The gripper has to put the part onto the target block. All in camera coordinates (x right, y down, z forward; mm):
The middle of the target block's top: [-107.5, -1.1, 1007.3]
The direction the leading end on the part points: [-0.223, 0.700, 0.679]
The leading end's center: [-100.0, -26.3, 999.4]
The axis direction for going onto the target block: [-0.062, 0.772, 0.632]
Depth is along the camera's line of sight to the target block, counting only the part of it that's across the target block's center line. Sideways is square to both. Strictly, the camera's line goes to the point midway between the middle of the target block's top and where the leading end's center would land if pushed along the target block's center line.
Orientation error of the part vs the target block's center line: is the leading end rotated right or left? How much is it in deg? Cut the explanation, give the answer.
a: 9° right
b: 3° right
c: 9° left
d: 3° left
c
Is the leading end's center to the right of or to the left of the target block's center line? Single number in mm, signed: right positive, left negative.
6.7
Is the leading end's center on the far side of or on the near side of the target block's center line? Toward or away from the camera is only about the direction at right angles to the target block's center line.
Far side
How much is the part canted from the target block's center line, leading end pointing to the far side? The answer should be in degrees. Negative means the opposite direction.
6
